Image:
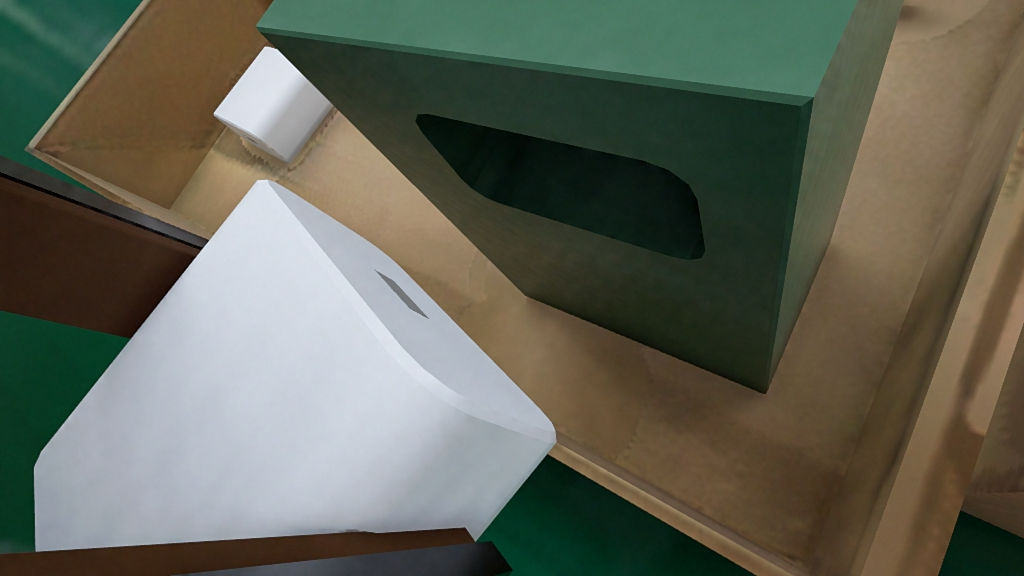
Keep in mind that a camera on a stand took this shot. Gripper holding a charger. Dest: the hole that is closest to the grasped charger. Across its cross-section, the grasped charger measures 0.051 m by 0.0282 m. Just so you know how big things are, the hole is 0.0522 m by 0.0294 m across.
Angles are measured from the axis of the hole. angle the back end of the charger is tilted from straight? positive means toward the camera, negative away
-12°
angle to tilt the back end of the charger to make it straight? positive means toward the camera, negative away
+12°
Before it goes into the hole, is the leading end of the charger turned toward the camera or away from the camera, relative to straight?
toward
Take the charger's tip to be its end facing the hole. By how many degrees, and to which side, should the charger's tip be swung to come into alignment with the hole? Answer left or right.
10 degrees, left
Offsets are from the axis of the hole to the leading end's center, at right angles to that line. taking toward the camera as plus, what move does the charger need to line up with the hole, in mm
-16.4 mm
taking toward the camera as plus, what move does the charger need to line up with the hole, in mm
-16.4 mm
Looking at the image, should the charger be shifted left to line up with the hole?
No
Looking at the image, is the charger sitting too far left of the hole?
Yes
